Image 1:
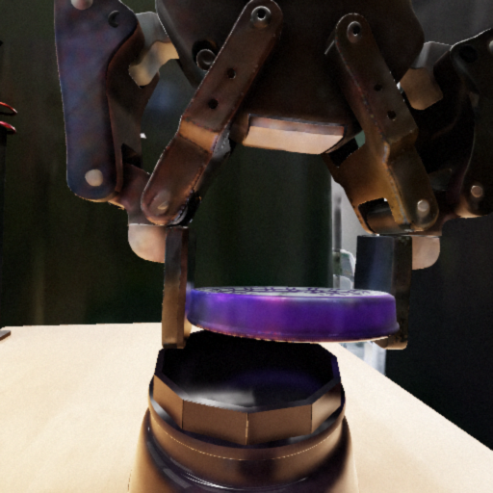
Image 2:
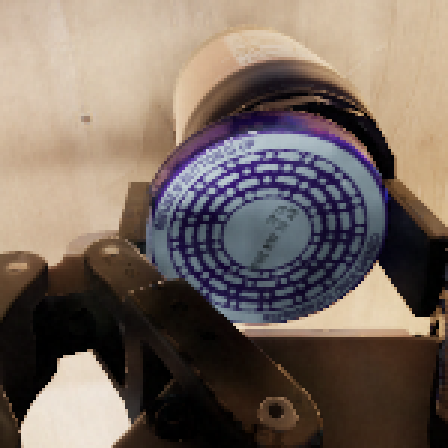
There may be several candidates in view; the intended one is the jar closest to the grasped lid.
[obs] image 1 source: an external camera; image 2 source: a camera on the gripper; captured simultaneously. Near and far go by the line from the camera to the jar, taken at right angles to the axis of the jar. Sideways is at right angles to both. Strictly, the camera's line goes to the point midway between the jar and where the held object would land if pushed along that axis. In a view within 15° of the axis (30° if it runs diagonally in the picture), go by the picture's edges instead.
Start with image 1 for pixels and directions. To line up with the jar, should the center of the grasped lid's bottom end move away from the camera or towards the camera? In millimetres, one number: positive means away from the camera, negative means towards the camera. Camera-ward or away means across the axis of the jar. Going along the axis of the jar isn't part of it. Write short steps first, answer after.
Image 1: leading end at (286, 318), jar at (247, 353)
Image 2: leading end at (262, 218), jar at (299, 197)
Let g be the gap along the axis, d the offset away from image 1's camera, and s the offset to the right in image 1
s ≈ 12.7 mm
In image 1 it looks 11.6 mm out along the axis: 0.92 g + 0.4 d - 0.03 s = 11.6
In image 2 it looks -11.7 mm across the axis (right is positive): -0.64 d - 0.76 s = -11.7
Solving: g = 11.6 mm, d = 3.2 mm
=> -3.2
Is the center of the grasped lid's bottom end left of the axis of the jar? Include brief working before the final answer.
Leading end at (286, 318), jar at (247, 353)
Gap along the axis ≈ 11.7 mm
Pushed straight on, it lands at (284, 352)
Its miss has a component of 37.3 px right
Scale that way ≈ 2.94 px/mm
Offset = 37.3 / 2.94 = 12.7 mm
=> no
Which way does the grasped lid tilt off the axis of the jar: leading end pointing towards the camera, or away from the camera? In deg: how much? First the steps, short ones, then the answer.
If it were straight, the grasped lid would be seen about 74° from end-on
It's seen about 81° from end-on
Its back end leans 81 - 74 = 7° away from the camera, so its leading end points towards the camera
=> towards, 7°
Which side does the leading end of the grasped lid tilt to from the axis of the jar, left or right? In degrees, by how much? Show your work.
Leading end at (286, 318)
10 mm back along its center line: (286, 288)
If it were straight, that would be at (286, 289)
The difference has a component of 0.6 px left
At about 2.91 px/mm, that's 0.6 / 2.91 = 0.2 mm
Its back end leans asin(0.2 / 10) = 1° that way, so its leading end points right
=> right, 1°
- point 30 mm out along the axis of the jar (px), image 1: (250, 264)
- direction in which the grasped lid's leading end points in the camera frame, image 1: [-0.02, 0.99, -0.13]
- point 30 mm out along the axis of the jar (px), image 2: (325, 247)
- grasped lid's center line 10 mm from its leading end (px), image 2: (267, 239)
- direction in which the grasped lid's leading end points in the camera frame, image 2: [0.00, -0.52, 0.85]
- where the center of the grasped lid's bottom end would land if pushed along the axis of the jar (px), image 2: (255, 200)
